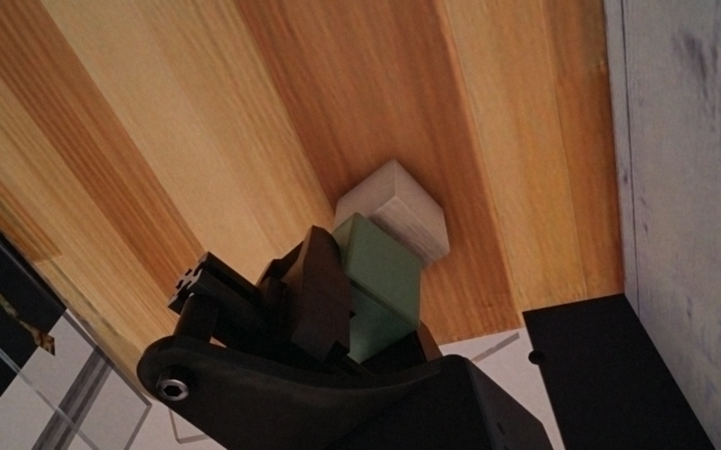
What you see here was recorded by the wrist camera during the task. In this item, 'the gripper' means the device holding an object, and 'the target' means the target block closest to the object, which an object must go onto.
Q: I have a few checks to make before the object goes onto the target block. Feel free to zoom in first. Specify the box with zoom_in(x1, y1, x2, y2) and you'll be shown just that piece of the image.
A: zoom_in(240, 80, 530, 370)
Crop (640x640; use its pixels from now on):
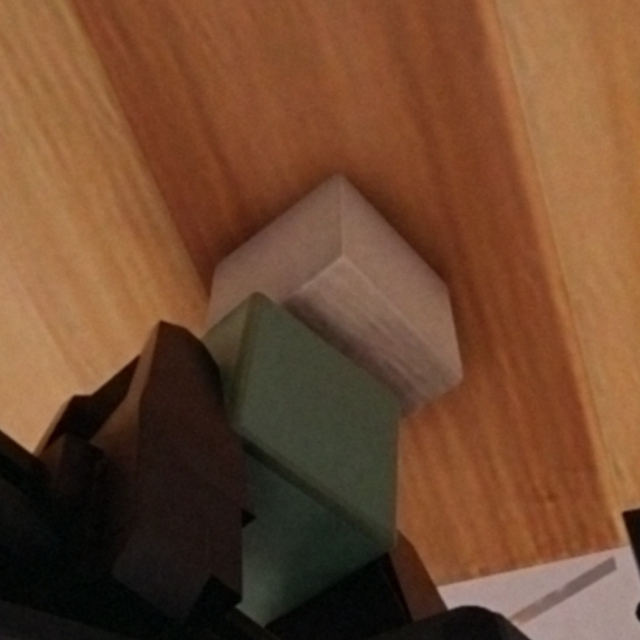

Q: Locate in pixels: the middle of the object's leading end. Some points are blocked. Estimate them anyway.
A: [264, 395]

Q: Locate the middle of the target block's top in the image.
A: [332, 371]

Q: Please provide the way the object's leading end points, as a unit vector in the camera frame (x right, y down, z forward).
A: [0.11, -0.62, 0.78]

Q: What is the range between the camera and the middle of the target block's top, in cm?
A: 17.5 cm

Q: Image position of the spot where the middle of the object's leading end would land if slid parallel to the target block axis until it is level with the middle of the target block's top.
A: [266, 361]

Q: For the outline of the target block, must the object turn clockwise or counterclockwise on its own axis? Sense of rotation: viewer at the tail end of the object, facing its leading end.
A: clockwise

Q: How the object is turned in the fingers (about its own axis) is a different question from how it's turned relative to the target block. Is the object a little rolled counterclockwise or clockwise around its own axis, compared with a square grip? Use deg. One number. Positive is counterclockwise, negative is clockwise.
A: 6

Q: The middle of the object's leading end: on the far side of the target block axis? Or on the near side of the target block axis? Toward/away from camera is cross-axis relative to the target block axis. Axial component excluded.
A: near side

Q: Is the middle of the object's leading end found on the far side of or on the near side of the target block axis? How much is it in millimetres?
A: near side, 1.7 mm

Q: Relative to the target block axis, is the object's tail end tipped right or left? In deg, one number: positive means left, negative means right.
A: 4

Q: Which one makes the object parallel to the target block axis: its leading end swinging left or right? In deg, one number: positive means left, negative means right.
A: 4

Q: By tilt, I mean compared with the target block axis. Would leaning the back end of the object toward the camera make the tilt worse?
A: No

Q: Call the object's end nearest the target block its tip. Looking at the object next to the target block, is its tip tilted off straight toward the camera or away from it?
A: Its tip is tilted off toward the camera.

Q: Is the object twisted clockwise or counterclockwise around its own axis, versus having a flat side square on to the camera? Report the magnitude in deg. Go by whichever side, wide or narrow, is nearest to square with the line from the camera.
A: clockwise, 34 degrees

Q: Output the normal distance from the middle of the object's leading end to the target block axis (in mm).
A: 10.5 mm
